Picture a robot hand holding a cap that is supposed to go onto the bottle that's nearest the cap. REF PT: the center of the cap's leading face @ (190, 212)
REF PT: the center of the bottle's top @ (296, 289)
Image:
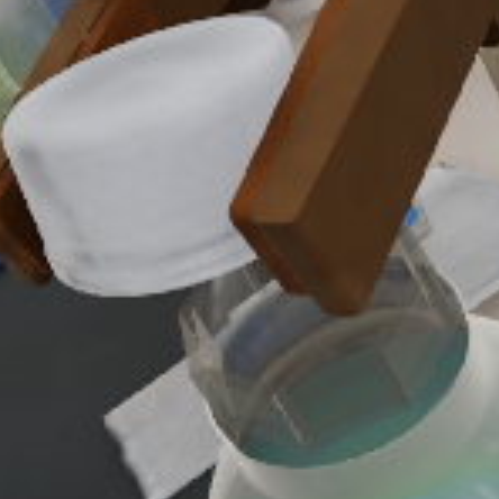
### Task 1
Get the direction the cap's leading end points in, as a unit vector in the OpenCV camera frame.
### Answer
[0.33, 0.86, 0.39]
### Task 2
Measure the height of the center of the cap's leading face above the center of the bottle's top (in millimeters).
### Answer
4.8
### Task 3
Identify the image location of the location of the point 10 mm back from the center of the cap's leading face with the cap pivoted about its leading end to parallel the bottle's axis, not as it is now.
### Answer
(144, 137)
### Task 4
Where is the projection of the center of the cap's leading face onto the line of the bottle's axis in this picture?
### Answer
(276, 252)
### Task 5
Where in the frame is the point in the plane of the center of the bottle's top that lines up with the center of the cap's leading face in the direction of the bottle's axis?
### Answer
(210, 246)
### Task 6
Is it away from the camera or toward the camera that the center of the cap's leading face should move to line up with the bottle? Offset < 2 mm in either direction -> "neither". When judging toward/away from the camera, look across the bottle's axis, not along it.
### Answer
Toward
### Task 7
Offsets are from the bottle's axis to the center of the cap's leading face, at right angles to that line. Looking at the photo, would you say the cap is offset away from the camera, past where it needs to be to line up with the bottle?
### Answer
Yes
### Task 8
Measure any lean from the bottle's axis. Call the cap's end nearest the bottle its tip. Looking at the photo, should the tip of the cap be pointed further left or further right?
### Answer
It should be pointed further right.
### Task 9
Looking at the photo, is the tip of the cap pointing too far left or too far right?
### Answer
It's pointing too far left.
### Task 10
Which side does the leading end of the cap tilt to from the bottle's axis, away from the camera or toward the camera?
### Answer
Toward
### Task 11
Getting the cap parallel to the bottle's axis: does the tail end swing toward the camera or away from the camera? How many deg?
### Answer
6 deg toward
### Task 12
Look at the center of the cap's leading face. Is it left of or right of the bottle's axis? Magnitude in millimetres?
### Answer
5.1 mm left
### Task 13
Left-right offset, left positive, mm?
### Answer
5.1 mm
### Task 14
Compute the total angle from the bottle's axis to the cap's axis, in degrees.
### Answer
12
